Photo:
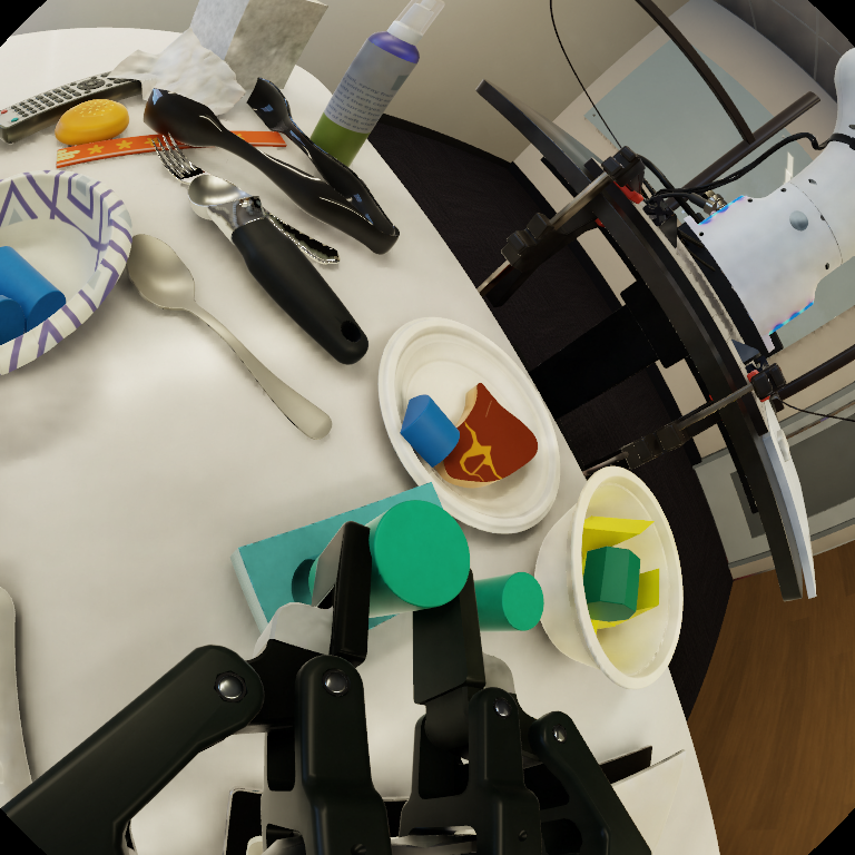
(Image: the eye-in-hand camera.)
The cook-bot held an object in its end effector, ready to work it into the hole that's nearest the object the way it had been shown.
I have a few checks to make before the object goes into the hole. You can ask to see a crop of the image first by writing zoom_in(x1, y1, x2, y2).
zoom_in(220, 450, 480, 710)
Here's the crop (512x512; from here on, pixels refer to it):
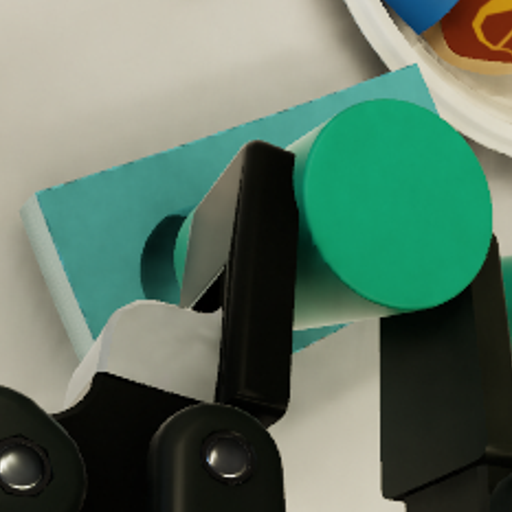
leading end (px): (245, 263)
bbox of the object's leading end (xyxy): [173, 192, 312, 335]
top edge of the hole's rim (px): (197, 204)
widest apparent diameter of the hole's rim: 142 px
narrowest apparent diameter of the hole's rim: 133 px
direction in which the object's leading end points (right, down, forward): [-0.52, 0.46, 0.71]
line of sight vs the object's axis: 22 degrees
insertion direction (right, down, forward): [-0.54, 0.40, 0.74]
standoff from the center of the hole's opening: 13 mm
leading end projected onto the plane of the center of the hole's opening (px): (222, 266)
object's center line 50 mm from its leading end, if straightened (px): (381, 239)
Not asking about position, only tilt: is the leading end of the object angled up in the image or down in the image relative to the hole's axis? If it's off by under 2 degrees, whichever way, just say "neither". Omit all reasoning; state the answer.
down
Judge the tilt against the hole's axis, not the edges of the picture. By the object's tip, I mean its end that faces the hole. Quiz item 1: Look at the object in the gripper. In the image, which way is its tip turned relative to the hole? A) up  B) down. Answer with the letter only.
B
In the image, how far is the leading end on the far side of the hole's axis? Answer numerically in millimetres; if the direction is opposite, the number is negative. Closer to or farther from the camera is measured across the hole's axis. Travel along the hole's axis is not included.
+3
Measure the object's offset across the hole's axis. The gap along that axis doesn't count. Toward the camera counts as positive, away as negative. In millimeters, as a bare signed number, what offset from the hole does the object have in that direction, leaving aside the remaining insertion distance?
-3
